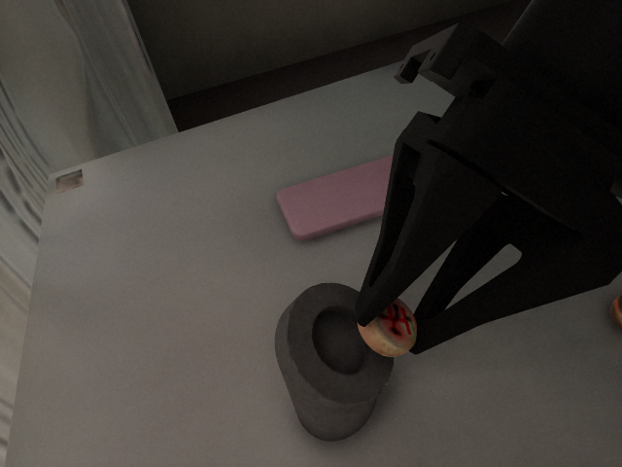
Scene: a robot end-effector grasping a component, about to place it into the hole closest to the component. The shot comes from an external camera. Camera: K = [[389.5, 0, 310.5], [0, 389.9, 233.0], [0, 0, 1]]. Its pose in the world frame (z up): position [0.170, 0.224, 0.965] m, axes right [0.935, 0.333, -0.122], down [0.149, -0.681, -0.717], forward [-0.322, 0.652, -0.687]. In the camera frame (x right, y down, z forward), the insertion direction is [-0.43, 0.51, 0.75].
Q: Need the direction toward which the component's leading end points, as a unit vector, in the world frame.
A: [-0.55, -0.13, -0.82]

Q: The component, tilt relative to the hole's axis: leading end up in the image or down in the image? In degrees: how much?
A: Down, 5°

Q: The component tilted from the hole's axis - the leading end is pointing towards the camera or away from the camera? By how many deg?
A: Towards, 6°

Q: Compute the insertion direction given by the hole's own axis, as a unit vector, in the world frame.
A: [-0.57, 0.00, -0.82]

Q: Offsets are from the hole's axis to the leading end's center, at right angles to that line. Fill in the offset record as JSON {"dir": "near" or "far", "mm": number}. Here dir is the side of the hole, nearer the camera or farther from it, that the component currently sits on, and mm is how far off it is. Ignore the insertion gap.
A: {"dir": "far", "mm": 11.7}

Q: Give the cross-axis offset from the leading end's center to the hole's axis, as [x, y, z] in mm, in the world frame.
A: [-8.8, -6.8, 6.0]
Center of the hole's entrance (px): (343, 338)
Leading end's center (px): (380, 329)
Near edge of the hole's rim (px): (317, 353)
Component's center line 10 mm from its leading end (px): (394, 318)
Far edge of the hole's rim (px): (366, 324)
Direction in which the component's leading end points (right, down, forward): [-0.46, 0.59, 0.66]
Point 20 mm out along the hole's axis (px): (367, 323)

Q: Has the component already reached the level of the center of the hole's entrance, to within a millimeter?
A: No
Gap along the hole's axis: 11.5 mm
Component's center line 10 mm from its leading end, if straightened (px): (394, 321)
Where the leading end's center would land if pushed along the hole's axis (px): (366, 337)
